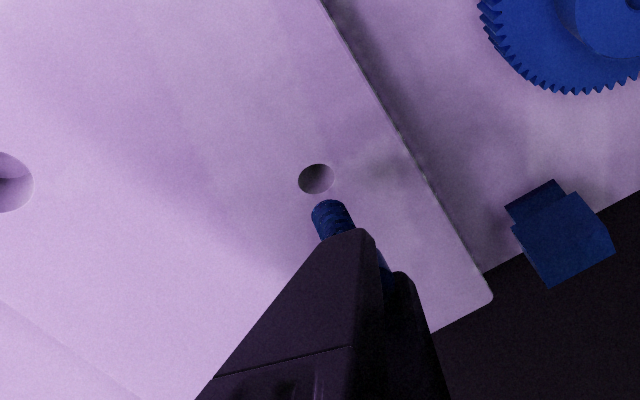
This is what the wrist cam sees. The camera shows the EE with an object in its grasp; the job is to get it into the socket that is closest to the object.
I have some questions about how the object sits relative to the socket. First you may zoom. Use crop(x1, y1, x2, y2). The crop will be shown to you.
crop(270, 150, 380, 260)
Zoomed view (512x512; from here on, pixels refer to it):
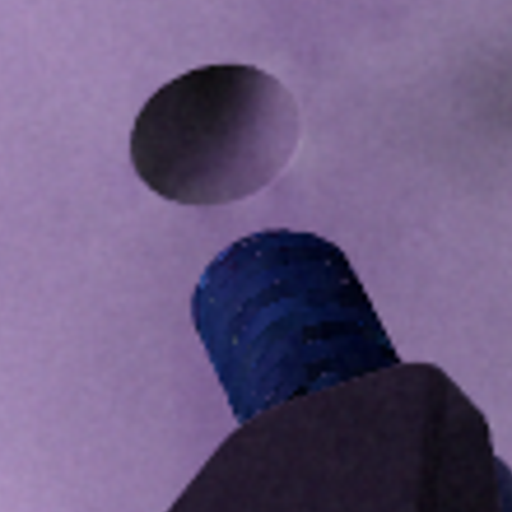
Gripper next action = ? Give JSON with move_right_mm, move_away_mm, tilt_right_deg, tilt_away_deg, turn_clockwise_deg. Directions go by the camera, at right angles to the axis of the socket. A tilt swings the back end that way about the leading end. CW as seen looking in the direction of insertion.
{"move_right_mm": 0.0, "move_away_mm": -0.1, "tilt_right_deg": -4, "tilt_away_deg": 4, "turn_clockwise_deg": 0}
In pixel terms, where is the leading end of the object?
(271, 293)
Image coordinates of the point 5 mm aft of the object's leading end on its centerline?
(298, 349)
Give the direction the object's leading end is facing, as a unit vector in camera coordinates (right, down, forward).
[-0.25, -0.52, 0.82]
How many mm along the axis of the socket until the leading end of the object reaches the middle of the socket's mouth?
13 mm
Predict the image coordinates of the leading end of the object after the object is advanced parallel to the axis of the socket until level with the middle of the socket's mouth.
(217, 138)
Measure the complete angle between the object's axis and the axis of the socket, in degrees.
5.6°
